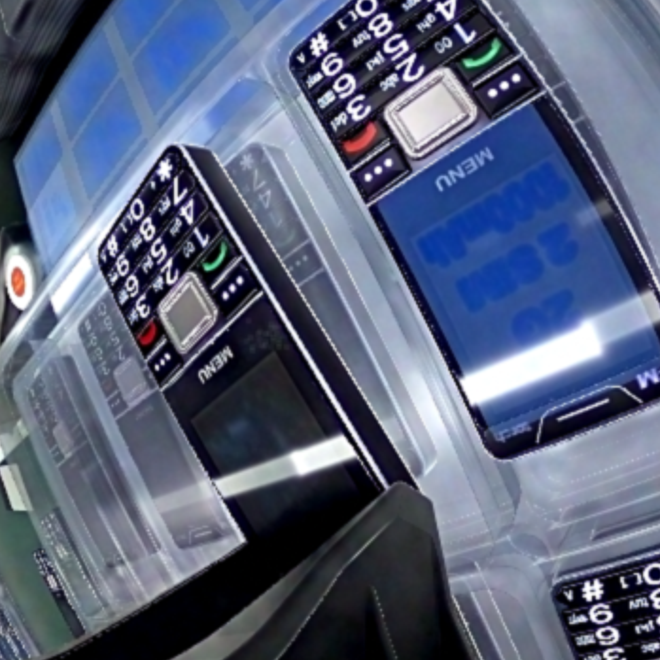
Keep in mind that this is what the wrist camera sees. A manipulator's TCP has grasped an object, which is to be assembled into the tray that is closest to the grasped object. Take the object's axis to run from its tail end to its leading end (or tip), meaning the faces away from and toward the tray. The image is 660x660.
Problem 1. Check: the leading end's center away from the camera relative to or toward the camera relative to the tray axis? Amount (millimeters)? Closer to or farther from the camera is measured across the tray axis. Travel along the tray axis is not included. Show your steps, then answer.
Leading end at (259, 365), tray at (265, 362)
Gap along the axis ≈ 3.4 mm
Pushed straight in, it lands at (267, 363)
Its miss has a component of 1.7 px toward the camera
Scale that way ≈ 2.75 px/mm
Offset = 1.7 / 2.75 = 0.6 mm
Answer: Toward, 0.6 mm
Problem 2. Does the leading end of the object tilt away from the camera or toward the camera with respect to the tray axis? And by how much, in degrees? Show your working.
Leading end at (259, 365)
10 mm back along its center line: (234, 374)
If it were straight, that would be at (234, 373)
The difference has a component of 0.2 px away from the camera
At about 2.78 px/mm, that's 0.2 / 2.78 = 0.1 mm
Its tail end leans asin(0.1 / 10) = 1° that way, so its leading end points toward the camera
Answer: Toward, 1°
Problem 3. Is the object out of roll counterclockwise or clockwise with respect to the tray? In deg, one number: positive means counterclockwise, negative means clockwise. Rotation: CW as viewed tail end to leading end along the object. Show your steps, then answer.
Across its leading end, its midline runs from (166, 202) to (370, 550)
Matched to the tray, that would run from (177, 189) to (354, 555)
So it's rolled about 6° counterclockwise
Answer: 6
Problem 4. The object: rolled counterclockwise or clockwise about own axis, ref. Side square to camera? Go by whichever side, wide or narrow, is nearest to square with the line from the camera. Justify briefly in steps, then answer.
Across its leading end, its midline runs from (166, 202) to (370, 550)
Square to the camera, that would run from (197, 171) to (327, 558)
So it's rolled about 16° counterclockwise
Answer: Counterclockwise
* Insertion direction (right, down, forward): [0.54, -0.21, 0.82]
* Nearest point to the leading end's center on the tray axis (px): (257, 365)
